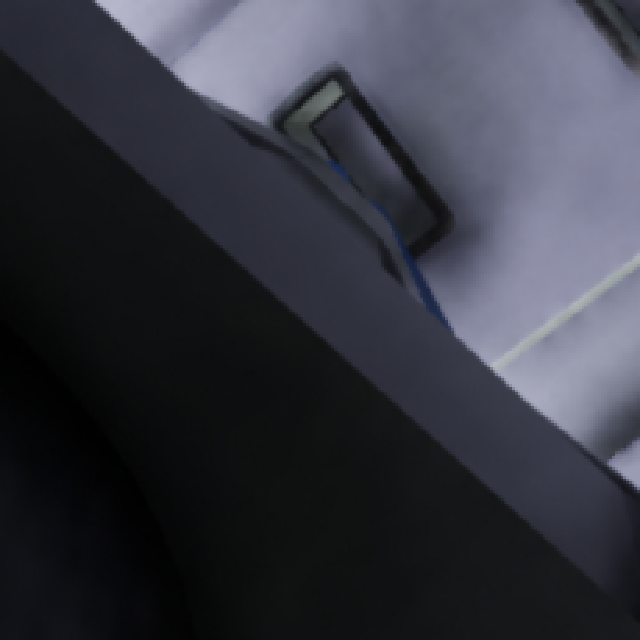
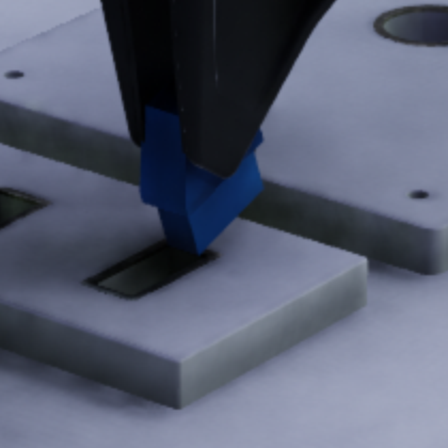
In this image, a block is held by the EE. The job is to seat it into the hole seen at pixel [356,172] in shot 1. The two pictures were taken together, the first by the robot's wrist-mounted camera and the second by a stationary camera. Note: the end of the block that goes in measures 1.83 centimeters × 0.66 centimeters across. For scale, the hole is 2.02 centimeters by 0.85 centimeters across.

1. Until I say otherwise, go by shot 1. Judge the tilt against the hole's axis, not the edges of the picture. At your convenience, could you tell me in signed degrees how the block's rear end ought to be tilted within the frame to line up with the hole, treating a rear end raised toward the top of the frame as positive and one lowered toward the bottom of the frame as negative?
-17°
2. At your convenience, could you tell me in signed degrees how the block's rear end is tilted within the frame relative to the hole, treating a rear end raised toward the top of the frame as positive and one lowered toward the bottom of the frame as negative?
+17°
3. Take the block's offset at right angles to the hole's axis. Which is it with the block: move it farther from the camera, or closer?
Move it farther from the camera, 5.1 mm.
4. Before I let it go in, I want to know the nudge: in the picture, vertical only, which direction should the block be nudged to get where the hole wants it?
Up
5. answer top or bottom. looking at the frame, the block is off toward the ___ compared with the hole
bottom
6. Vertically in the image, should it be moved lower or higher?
Higher
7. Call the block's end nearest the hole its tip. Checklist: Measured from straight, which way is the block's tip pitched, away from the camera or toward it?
The tip is pitched 10° toward the camera.
